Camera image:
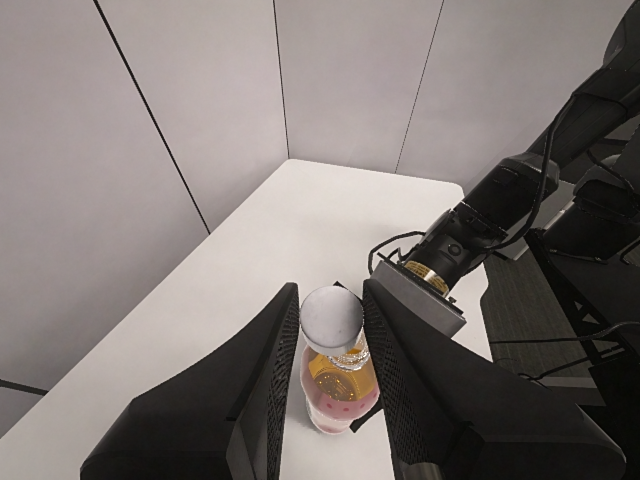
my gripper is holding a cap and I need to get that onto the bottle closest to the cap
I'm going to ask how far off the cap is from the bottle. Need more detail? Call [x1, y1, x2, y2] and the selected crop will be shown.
[260, 280, 410, 430]
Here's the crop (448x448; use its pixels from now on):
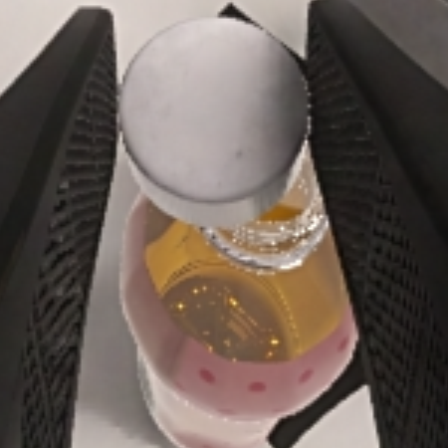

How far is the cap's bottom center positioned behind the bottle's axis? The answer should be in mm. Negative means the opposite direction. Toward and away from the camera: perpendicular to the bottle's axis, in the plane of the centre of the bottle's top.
-5.4

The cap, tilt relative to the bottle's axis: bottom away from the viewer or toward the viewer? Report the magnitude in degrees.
Away, 2°

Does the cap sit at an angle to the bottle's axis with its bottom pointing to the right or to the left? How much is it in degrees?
Right, 4°

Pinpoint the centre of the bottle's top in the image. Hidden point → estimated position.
(265, 162)

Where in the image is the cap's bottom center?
(214, 130)

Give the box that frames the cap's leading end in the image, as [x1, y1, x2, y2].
[125, 50, 305, 228]

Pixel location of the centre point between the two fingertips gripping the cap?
(211, 49)

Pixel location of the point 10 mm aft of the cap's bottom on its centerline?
(212, 104)

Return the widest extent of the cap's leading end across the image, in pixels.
180 px

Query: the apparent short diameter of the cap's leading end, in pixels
177 px

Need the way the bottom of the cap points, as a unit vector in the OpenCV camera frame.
[0.07, 0.69, 0.72]

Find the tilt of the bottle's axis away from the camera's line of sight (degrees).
23°

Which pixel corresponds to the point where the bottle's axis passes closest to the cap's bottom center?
(277, 114)

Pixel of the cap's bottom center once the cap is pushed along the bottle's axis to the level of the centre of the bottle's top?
(209, 177)
